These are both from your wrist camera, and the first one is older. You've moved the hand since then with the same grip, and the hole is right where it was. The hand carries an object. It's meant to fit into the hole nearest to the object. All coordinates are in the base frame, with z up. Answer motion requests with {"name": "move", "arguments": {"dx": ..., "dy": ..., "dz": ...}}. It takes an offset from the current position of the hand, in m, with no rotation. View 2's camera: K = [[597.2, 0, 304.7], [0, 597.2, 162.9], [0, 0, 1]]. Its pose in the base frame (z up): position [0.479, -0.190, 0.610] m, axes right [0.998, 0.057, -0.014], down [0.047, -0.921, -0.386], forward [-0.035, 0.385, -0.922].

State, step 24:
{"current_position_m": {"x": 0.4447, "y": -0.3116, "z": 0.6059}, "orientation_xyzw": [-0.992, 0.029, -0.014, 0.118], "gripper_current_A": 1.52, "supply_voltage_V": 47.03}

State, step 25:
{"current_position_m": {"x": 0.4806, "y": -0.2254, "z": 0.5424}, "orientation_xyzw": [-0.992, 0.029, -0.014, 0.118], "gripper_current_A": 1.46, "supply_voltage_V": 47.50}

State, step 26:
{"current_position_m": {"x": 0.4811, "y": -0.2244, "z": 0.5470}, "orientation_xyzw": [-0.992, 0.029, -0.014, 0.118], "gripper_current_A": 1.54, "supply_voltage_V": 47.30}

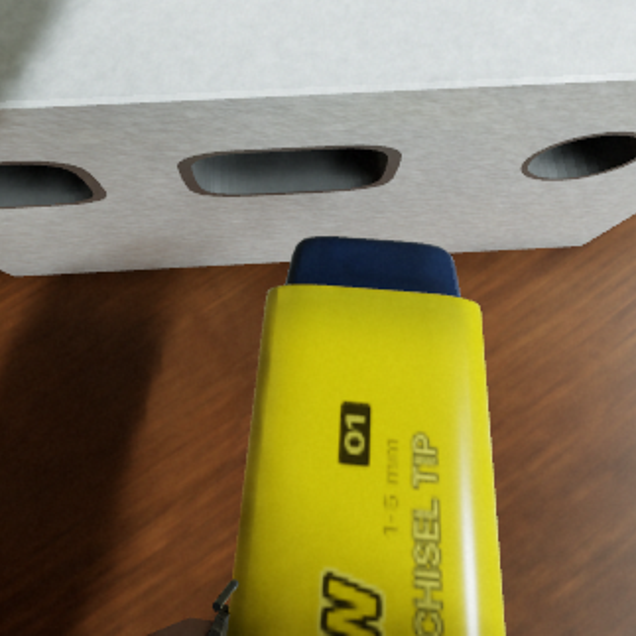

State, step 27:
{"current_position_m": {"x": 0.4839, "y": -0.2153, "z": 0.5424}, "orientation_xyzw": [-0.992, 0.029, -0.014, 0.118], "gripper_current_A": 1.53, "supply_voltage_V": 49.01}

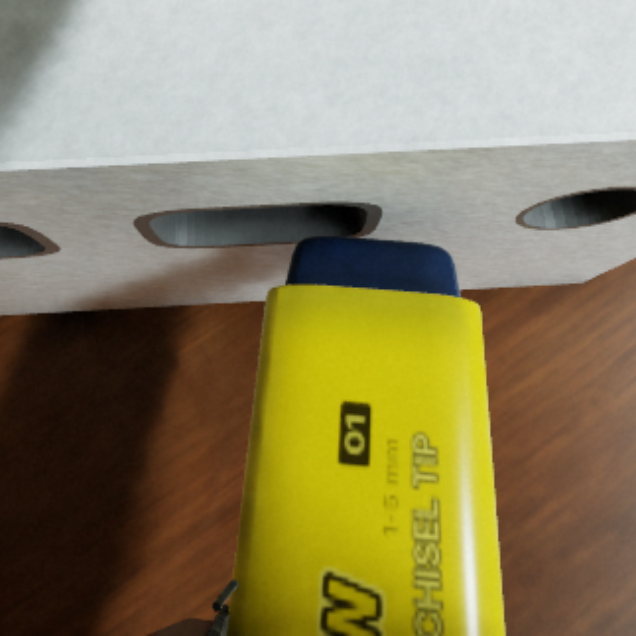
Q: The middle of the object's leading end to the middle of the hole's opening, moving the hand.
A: {"name": "move", "arguments": {"dx": -0.0136, "dy": 0.0019, "dz": 0.0011}}
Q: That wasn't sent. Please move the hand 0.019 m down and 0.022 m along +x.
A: {"name": "move", "arguments": {"dx": 0.0220, "dy": 0.0000, "dz": -0.0190}}
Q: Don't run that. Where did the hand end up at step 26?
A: {"x": 0.4811, "y": -0.2244, "z": 0.5470}
